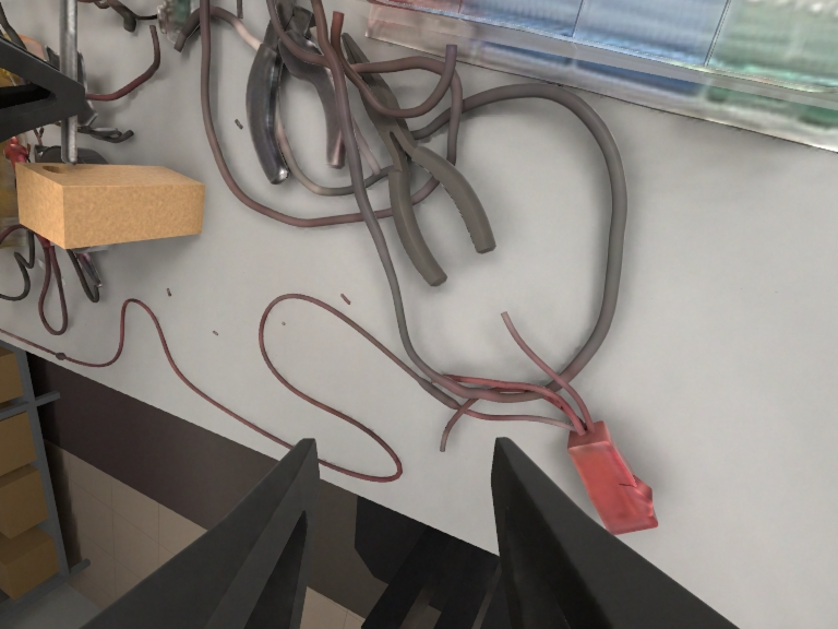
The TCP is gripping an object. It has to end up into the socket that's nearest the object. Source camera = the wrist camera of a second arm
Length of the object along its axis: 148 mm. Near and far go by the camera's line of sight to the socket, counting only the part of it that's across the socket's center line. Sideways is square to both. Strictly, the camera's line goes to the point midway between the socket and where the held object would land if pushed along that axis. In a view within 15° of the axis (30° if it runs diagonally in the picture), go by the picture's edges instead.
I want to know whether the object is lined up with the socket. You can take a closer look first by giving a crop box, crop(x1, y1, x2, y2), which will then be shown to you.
crop(30, 70, 140, 180)
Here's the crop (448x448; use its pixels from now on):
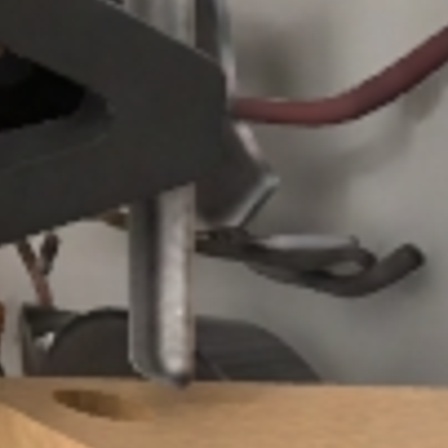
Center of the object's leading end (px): (160, 380)
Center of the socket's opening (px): (103, 405)
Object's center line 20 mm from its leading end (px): (160, 240)
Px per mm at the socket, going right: 9.5
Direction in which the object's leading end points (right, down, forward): [-0.39, 0.76, 0.52]
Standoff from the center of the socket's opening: 2.7 mm
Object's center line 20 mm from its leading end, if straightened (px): (156, 229)
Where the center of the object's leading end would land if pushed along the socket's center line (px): (161, 399)

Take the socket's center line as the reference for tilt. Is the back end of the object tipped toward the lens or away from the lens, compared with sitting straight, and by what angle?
Toward the lens, 12.4°

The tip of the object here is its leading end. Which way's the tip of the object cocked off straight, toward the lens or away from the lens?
Away

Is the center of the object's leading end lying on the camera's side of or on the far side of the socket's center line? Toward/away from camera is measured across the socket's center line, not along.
Far side
